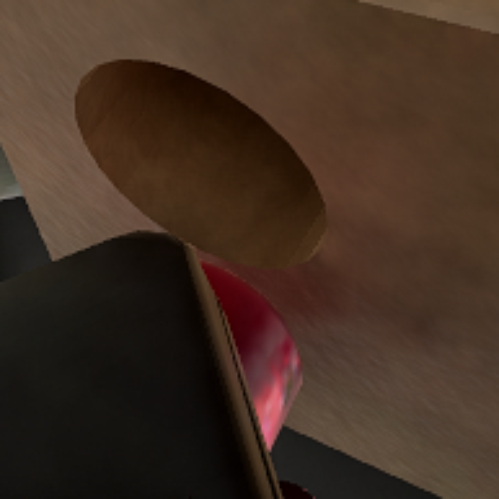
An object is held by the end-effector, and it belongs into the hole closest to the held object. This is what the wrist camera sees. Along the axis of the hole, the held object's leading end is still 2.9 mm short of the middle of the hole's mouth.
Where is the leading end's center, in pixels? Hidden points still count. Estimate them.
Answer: (220, 321)
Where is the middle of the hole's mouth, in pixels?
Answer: (195, 171)
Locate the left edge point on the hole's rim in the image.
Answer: (75, 90)
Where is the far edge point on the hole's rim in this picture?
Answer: (162, 229)
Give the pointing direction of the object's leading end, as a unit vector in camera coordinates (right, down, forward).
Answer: [0.53, -0.60, 0.60]
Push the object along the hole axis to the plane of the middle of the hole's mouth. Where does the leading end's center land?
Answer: (241, 288)
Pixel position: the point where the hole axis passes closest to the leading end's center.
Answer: (170, 204)
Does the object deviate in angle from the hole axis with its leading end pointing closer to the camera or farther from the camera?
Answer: Farther
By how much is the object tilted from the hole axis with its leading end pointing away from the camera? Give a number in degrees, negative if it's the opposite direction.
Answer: +8
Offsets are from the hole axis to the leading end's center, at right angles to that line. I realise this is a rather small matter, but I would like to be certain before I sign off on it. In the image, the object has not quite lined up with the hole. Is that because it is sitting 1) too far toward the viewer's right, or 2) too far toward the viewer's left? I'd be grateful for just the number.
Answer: 1
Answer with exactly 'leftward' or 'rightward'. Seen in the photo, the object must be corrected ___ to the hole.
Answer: leftward
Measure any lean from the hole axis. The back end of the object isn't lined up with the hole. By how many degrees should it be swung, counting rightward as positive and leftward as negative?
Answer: +3°
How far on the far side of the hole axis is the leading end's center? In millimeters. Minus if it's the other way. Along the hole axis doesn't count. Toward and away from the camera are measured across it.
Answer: +9.5
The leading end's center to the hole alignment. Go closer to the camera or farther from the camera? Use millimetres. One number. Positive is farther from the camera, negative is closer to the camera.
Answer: -9.5
